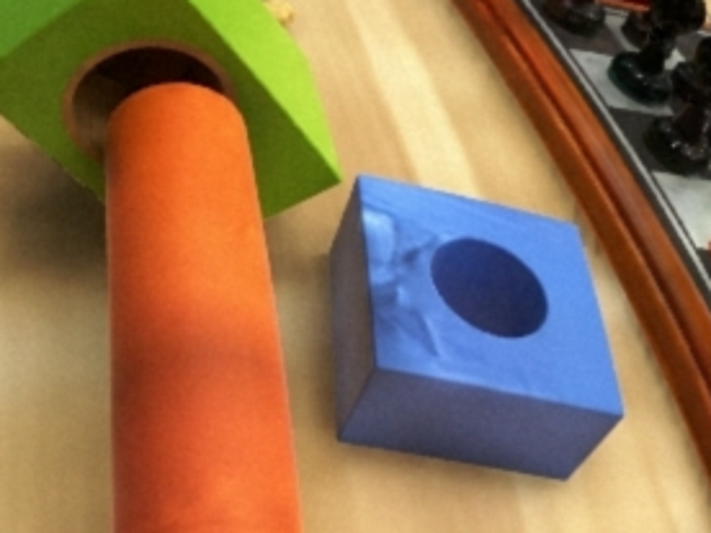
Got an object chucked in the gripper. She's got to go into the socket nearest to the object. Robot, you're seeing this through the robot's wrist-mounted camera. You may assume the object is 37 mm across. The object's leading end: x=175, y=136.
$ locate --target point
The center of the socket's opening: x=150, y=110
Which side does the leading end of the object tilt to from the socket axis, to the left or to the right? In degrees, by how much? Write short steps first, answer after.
Leading end at x=175, y=136
50 mm back along its center line: x=189, y=280
If it were straight, that would be at x=191, y=277
The difference has a component of 2.7 px to the left
At about 4.42 px/mm, that's 2.7 / 4.42 = 0.6 mm
Its back end leans asin(0.6 / 50) = 1° that way, so its leading end points to the right
Final answer: 1° right
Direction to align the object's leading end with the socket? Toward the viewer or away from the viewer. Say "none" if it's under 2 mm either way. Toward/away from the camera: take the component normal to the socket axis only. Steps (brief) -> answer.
Leading end at x=175, y=136, socket at x=150, y=110
Gap along the axis ≈ 5.8 mm
Pushed straight in, it lands at x=173, y=123
Its miss has a component of 15.1 px away from the viewer
Scale that way ≈ 2.93 px/mm
Offset = 15.1 / 2.93 = 5.2 mm
Final answer: Toward
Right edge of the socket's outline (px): x=228, y=103
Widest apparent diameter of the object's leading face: 142 px
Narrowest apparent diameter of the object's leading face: 105 px
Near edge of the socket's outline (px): x=141, y=47
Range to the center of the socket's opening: 25.3 cm
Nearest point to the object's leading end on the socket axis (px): x=151, y=123
